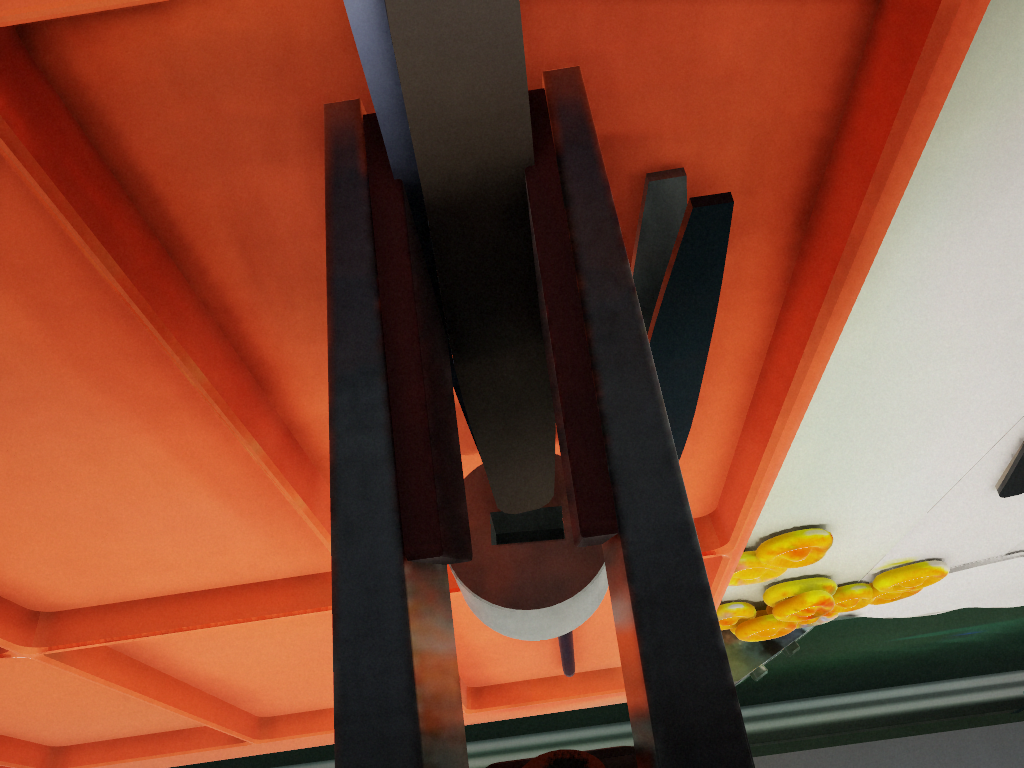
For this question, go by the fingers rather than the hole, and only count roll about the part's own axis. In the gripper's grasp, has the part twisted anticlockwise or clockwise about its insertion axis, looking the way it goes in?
Anticlockwise
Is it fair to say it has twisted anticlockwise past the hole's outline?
Yes
